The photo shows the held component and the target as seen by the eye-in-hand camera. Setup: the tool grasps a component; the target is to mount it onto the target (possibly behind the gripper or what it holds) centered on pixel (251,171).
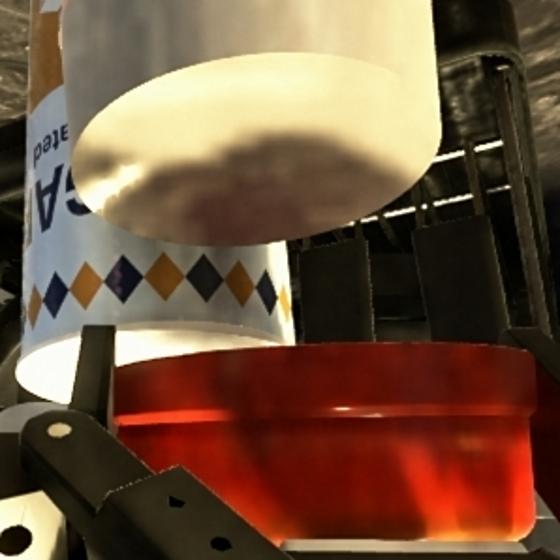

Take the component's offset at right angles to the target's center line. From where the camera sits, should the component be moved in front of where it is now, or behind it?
in front

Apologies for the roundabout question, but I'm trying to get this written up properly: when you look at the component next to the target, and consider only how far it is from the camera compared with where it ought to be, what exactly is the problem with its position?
It's too far from the camera

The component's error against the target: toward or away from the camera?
Away

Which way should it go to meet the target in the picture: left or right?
Left

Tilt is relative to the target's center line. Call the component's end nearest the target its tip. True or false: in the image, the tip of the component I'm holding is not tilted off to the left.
True

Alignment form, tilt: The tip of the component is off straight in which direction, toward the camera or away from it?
The tip is off straight by 10° toward the camera.
